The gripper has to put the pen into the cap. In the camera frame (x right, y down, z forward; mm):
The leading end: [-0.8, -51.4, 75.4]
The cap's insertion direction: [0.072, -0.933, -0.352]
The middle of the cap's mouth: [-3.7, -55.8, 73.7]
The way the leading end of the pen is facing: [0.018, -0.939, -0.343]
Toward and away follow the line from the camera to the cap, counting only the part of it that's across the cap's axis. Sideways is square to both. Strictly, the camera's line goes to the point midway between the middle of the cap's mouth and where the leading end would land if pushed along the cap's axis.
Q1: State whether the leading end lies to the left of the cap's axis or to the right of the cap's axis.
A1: Right
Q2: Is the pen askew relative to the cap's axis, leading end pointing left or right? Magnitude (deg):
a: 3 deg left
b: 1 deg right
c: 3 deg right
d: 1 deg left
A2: a
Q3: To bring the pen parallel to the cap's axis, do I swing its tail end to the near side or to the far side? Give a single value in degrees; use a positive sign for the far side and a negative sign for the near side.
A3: 1
